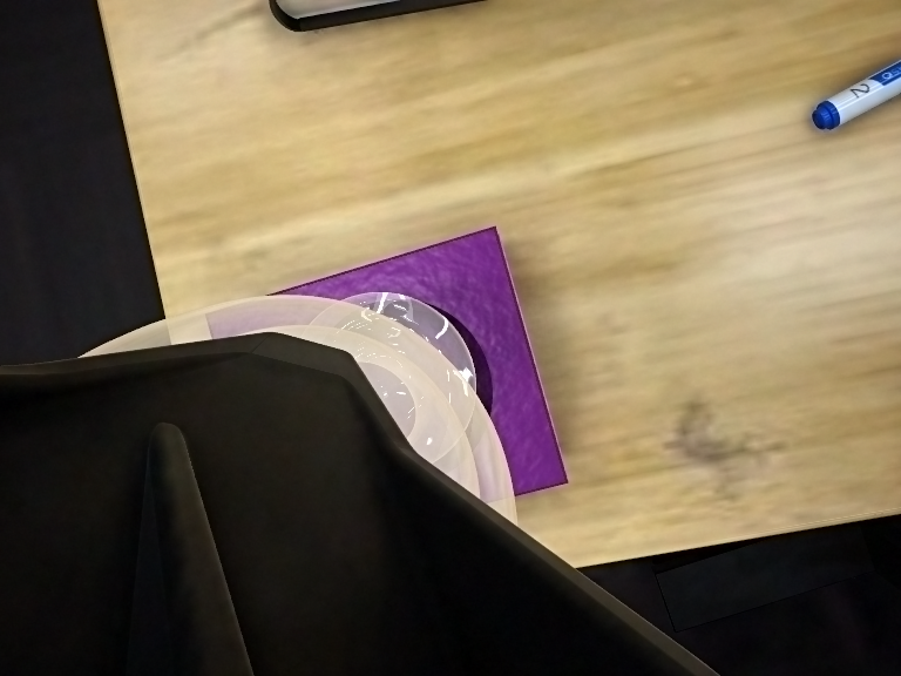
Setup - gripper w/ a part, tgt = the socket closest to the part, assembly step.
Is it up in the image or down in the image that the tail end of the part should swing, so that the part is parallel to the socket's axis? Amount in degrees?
12° up
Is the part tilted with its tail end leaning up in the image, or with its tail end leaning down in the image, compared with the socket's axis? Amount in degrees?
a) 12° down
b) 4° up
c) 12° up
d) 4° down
a
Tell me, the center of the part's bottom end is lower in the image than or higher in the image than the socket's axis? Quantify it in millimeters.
3.8 mm higher
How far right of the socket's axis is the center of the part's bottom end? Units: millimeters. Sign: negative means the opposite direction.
-3.1
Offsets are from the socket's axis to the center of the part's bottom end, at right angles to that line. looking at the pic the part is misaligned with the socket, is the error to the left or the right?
to the left
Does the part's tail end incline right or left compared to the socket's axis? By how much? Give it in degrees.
0°
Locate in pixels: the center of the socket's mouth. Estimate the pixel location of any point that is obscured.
(399, 392)
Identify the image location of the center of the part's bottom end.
(384, 383)
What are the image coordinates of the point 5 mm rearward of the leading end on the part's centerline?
(380, 388)
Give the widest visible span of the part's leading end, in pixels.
186
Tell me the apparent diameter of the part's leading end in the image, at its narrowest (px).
173
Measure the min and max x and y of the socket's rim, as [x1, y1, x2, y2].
[308, 298, 492, 485]
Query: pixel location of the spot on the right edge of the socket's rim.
(492, 393)
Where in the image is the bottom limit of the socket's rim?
(399, 485)
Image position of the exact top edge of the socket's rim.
(398, 298)
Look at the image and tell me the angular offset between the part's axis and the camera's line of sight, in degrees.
21
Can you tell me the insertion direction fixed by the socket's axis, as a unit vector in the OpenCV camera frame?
[0.12, -0.03, 0.99]
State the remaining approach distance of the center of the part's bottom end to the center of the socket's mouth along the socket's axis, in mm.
Hard to tell from nearly end-on: about 0 to 17 mm. A side view would help.
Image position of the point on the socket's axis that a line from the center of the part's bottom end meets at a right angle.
(393, 395)
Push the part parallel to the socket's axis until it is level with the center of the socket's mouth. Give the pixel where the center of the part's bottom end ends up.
(389, 380)
